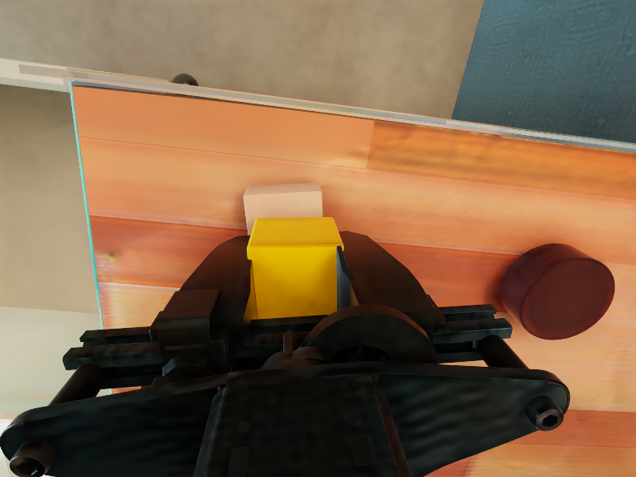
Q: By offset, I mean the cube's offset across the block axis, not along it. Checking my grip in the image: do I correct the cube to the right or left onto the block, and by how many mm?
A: Left, 4 mm
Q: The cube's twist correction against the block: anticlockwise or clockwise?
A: The twist correction is anticlockwise.
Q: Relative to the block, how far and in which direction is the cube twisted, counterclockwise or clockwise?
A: It's twisted 3° clockwise.
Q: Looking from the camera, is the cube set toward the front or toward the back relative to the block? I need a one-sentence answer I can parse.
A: It is set toward the back.
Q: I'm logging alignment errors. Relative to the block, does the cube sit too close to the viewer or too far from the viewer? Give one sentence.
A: It sits too far from the viewer.
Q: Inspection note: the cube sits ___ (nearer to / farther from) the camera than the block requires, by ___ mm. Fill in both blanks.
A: Farther from, 8 mm
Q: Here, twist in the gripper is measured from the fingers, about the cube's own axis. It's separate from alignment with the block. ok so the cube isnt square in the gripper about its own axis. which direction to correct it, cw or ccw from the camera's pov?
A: ccw
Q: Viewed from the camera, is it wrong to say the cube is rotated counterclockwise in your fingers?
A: Yes
